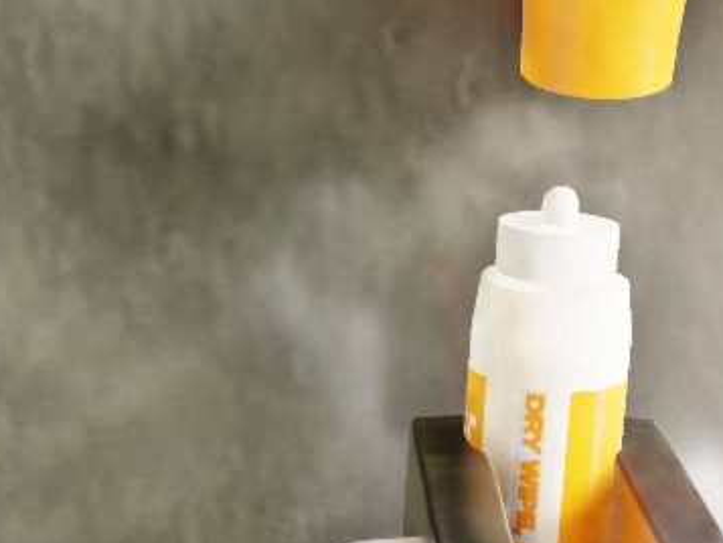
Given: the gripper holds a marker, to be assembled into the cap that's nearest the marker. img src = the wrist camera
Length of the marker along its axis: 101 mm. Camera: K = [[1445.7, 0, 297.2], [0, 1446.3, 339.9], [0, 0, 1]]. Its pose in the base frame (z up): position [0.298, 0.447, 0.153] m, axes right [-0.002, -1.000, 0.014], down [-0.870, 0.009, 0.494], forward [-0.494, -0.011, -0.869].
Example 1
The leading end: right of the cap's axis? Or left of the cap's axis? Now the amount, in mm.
2.3 mm left

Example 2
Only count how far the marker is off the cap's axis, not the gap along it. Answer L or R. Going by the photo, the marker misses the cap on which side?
L

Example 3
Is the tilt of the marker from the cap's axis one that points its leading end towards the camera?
No

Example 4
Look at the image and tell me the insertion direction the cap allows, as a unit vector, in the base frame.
[1.00, 0.00, 0.00]

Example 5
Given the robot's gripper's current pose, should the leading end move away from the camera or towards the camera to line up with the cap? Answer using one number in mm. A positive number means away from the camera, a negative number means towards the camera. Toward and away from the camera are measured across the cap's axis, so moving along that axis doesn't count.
3.3

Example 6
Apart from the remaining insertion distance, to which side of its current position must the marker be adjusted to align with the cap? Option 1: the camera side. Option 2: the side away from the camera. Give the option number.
2

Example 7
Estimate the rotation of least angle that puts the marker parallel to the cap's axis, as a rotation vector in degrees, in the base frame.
[0, -13, 2]

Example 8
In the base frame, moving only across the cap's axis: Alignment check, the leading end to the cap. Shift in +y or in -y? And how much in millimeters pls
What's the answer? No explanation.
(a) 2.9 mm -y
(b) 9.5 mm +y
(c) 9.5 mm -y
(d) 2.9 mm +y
a

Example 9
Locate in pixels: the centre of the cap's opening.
(595, 72)

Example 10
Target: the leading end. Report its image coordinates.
(562, 186)

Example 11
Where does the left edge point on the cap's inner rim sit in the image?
(527, 68)

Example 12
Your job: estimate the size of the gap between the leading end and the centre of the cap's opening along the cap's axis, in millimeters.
11.5

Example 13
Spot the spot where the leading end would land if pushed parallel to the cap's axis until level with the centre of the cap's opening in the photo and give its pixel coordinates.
(572, 82)
